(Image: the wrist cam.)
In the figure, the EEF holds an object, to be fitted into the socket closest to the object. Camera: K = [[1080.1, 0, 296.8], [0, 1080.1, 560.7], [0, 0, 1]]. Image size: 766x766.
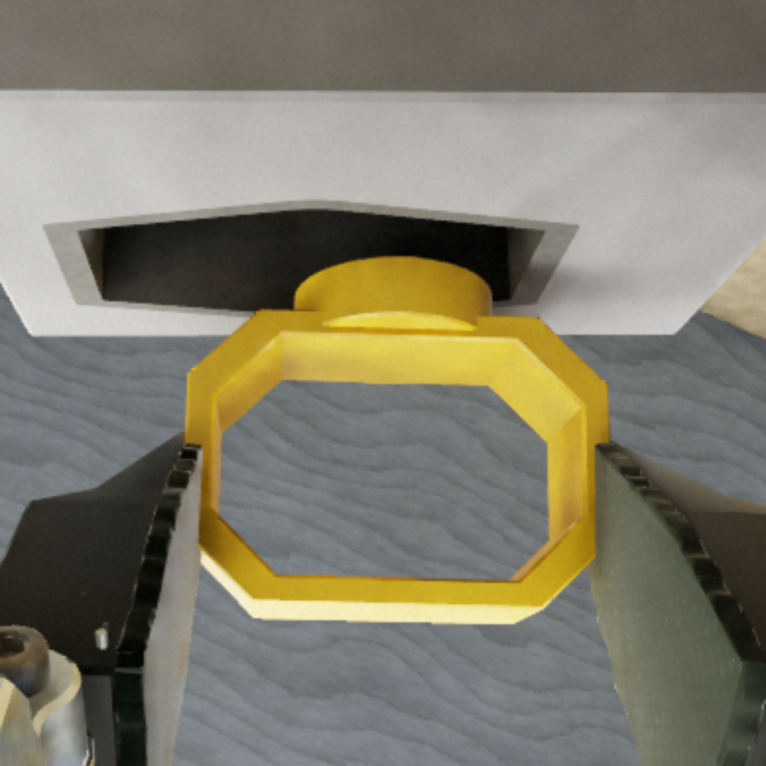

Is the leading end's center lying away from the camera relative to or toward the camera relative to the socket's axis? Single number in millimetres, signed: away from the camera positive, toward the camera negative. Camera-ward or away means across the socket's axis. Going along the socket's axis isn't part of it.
+6.1
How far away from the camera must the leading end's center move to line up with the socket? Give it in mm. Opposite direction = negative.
-6.1
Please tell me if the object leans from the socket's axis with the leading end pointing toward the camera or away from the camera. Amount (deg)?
Toward, 1°
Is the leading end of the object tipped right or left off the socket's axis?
Right
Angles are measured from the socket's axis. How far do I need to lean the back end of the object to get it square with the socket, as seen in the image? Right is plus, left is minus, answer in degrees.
2°
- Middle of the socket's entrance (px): (309, 267)
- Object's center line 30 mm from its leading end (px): (390, 538)
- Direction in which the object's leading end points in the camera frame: [0.02, -0.99, 0.16]
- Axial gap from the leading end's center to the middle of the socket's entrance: 1.5 mm
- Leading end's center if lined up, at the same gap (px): (309, 279)
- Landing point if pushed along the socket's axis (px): (391, 287)
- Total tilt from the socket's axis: 2°
